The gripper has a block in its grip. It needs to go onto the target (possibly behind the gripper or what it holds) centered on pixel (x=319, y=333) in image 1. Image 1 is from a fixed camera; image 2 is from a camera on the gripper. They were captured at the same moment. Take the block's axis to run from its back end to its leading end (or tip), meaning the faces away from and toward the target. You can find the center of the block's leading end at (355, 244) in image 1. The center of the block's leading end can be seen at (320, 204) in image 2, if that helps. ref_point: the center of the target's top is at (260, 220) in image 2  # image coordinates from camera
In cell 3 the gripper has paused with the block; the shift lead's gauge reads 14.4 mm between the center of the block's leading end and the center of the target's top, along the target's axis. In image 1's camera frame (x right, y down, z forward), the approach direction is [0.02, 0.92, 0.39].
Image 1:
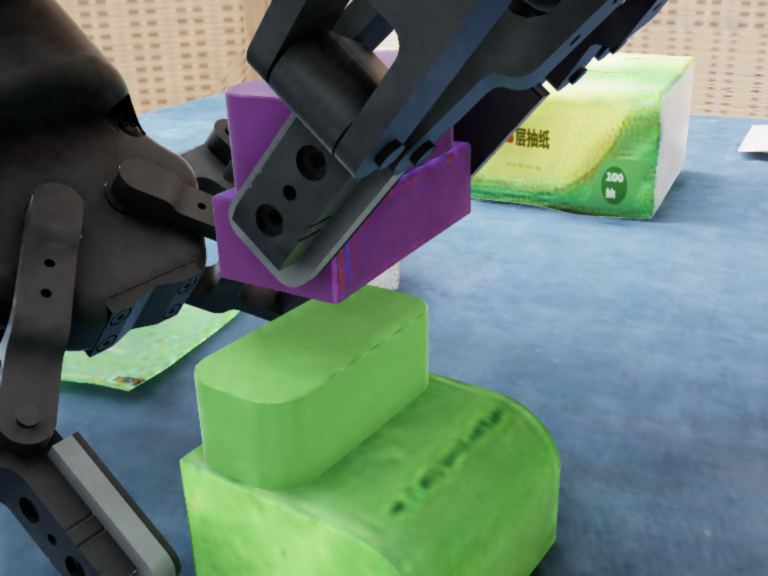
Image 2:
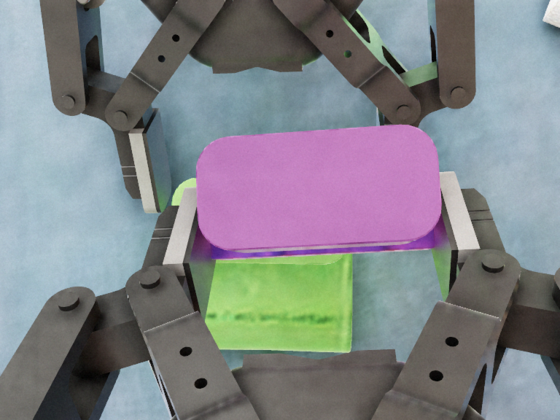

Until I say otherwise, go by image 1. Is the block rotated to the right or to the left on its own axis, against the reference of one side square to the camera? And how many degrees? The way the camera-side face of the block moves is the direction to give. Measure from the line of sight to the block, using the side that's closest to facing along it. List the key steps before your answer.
Across its leading end, its midline runs from (302, 234) to (413, 255)
Square to the camera, that would run from (289, 247) to (420, 242)
So it's rolled about 33° to the left
Answer: 33° left

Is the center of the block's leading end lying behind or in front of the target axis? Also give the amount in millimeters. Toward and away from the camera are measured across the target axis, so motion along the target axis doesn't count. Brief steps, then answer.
Leading end at (355, 244), target at (319, 333)
Gap along the axis ≈ 14.4 mm
Pushed straight on, it lands at (357, 298)
Its miss has a component of 32.8 px away from the viewer
Scale that way ≈ 1.75 px/mm
Offset = 32.8 / 1.75 = 18.7 mm
Answer: 18.7 mm behind

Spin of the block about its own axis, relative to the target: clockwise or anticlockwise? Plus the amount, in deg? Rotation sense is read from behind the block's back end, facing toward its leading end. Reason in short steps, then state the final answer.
Across its leading end, its midline runs from (302, 234) to (413, 255)
Matched to the target, that would run from (304, 233) to (410, 256)
So it's rolled about 4° anticlockwise
Answer: 4° anticlockwise
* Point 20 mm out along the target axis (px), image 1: (315, 251)
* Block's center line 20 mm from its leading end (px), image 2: (318, 197)
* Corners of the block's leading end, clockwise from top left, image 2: (217, 160), (420, 147), (427, 249), (221, 260)
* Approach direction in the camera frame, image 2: [0.08, 0.09, 0.99]
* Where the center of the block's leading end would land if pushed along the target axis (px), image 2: (321, 208)

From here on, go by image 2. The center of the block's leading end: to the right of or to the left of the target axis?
Right

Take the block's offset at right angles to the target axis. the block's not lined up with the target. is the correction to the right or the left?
to the left
